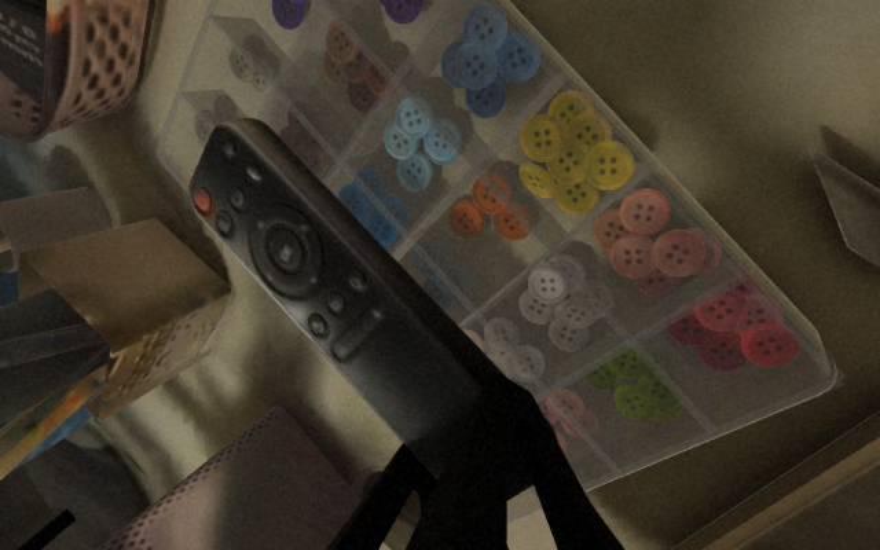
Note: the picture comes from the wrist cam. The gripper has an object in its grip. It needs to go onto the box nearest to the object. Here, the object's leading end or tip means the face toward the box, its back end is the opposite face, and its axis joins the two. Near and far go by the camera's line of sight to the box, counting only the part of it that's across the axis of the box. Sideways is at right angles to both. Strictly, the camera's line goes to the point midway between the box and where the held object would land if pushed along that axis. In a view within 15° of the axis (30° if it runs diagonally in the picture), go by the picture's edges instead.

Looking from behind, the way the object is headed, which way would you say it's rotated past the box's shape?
Counterclockwise.
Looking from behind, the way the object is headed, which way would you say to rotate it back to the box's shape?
Clockwise.
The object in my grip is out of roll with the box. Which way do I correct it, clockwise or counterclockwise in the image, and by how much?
Clockwise, by 2°.
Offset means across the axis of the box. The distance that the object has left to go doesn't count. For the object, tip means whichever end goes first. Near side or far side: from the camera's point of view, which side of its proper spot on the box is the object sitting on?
Far side
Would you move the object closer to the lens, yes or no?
Yes
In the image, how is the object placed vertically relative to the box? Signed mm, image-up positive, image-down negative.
-12 mm
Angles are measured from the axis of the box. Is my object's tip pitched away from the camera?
Yes.
